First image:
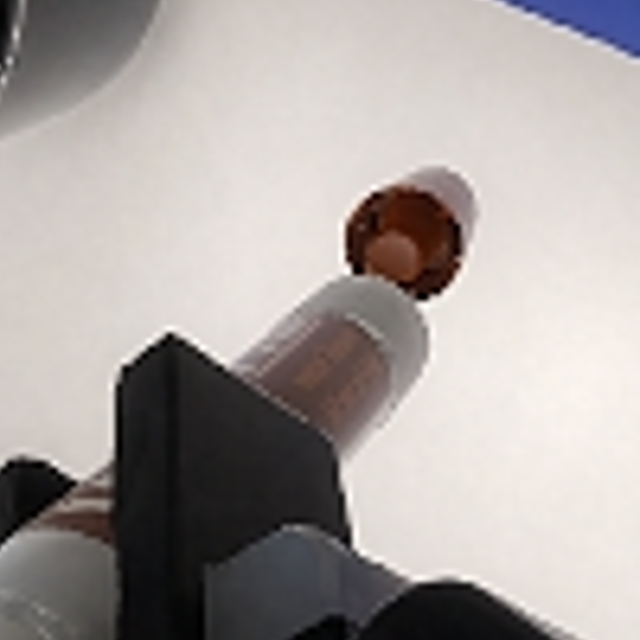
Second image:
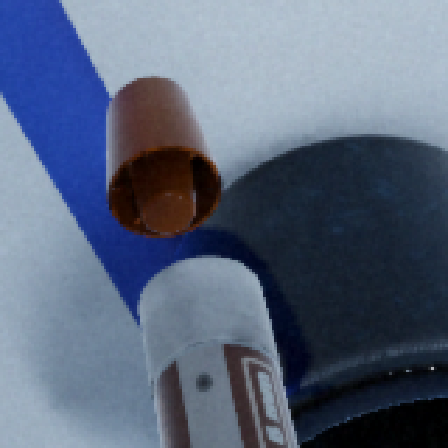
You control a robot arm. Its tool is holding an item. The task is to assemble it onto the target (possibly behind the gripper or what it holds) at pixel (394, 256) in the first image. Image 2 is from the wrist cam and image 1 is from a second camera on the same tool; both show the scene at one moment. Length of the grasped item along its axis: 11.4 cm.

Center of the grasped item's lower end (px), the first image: (364, 338)
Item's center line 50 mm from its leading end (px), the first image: (220, 484)
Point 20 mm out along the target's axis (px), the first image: (359, 296)
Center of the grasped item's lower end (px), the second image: (200, 301)
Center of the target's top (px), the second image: (169, 215)
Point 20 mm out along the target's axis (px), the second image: (185, 298)
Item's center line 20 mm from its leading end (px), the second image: (220, 404)
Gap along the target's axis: 25.4 mm
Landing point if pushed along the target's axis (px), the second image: (178, 193)
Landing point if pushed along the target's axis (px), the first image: (408, 283)
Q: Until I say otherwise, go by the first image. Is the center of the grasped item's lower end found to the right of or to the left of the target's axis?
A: Right
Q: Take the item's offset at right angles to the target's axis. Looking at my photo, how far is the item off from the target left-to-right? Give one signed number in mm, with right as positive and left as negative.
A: +2.1 mm
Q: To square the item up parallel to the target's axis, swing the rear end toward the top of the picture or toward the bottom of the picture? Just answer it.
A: Down
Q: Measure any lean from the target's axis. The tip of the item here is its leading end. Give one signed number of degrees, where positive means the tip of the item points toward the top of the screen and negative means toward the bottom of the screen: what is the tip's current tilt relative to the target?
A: -2
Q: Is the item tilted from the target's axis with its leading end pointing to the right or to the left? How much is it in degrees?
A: Right, 2 deg
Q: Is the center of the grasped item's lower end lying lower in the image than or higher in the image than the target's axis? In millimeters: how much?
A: Lower, 4.0 mm
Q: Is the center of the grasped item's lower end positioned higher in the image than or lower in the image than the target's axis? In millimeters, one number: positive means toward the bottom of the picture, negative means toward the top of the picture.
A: +4.0
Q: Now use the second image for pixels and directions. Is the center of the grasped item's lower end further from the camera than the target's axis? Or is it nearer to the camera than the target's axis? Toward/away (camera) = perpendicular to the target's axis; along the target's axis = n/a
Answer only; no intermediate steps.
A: Nearer
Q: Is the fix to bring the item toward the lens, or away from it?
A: Away from the lens, 4.0 mm.
